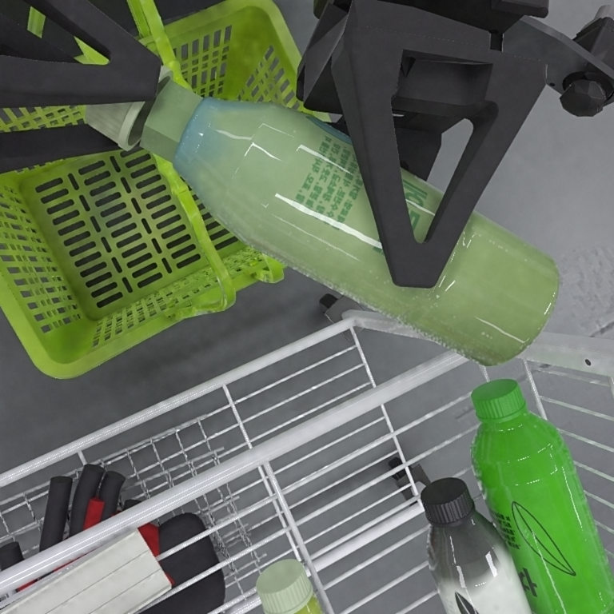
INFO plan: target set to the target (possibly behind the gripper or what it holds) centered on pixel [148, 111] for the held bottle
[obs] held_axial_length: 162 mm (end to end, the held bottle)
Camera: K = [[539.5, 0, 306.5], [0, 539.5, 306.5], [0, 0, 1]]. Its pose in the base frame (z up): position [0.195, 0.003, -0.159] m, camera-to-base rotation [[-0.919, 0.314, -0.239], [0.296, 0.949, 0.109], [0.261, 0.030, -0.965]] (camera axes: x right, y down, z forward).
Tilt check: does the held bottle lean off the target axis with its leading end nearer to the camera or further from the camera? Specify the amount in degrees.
1° further

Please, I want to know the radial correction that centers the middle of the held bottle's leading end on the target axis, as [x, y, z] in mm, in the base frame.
[0.4, 0.3, 0.0]

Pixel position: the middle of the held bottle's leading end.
(156, 114)

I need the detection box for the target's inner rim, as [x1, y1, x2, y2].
[127, 75, 169, 145]

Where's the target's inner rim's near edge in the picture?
(142, 106)

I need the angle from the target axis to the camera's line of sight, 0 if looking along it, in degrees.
80

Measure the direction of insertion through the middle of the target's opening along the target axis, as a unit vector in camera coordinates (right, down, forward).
[-0.83, -0.51, -0.24]

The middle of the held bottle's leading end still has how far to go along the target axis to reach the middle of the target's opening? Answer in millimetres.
2.8 mm

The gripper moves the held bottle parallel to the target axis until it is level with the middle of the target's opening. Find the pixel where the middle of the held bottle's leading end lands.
(149, 110)

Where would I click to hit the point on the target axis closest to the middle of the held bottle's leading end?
(155, 115)
